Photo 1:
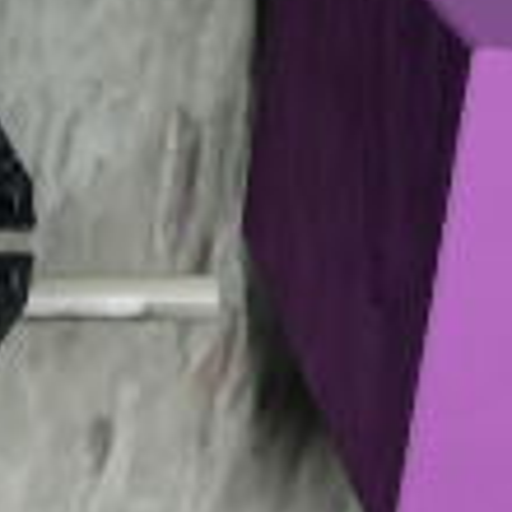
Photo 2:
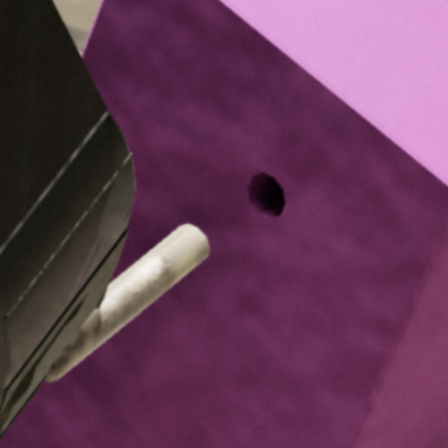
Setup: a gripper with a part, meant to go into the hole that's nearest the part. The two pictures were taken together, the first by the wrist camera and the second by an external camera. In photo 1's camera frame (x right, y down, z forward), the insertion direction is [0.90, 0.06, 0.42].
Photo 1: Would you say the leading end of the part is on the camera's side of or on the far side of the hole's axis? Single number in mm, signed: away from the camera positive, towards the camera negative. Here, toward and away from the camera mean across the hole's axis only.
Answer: 0
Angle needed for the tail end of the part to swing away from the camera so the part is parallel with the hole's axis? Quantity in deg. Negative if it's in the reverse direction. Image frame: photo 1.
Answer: -11
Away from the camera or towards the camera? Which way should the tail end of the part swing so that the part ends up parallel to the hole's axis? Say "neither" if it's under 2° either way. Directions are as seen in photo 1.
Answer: towards
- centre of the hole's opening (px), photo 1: (376, 277)
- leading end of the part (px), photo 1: (218, 297)
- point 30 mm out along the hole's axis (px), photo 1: (83, 272)
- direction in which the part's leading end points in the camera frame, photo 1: [0.97, 0.02, 0.24]
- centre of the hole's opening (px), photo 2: (266, 195)
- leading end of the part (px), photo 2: (194, 241)
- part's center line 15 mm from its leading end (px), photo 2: (116, 304)
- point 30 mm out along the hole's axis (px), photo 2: (105, 272)
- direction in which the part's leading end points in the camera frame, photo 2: [0.61, -0.47, 0.63]
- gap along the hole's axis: 17 mm
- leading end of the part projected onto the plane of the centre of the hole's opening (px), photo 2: (281, 199)
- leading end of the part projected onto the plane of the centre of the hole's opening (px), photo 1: (376, 299)
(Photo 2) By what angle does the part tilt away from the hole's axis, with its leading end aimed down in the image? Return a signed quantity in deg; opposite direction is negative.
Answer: -10
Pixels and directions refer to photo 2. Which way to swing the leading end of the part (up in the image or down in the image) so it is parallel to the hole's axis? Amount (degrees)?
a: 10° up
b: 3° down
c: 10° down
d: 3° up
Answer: c
